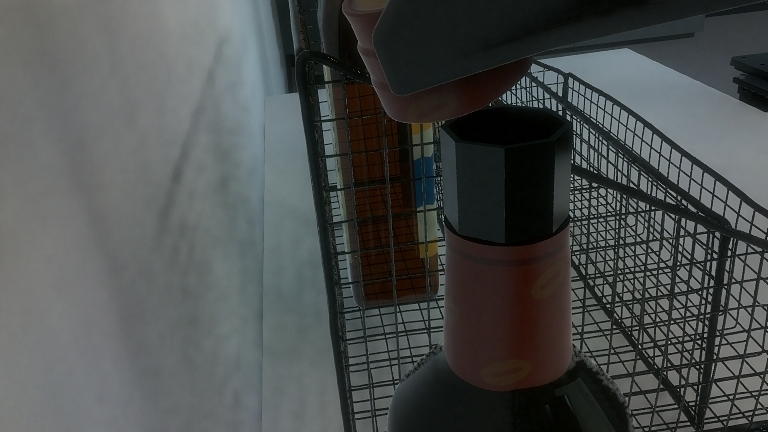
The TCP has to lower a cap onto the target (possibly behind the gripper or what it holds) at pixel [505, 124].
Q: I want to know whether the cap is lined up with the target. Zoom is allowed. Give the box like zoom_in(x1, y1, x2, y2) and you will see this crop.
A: zoom_in(270, 0, 620, 350)
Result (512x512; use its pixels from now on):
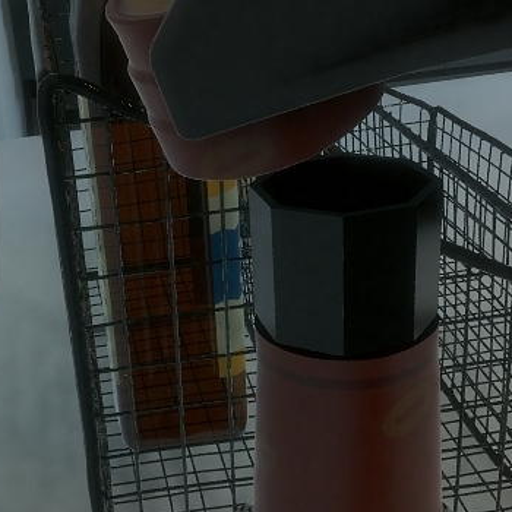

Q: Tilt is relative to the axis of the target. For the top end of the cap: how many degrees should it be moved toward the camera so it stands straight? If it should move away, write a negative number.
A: -10°

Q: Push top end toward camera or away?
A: away

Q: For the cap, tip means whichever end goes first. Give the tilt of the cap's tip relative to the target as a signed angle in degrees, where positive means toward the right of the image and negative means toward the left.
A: +16°

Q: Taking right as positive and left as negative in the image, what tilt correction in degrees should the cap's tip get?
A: -16°
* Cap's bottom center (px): (277, 125)
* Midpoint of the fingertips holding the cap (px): (154, 55)
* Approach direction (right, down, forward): [0.08, 0.89, 0.45]
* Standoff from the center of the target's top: 8.0 mm
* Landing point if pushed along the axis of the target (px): (279, 179)
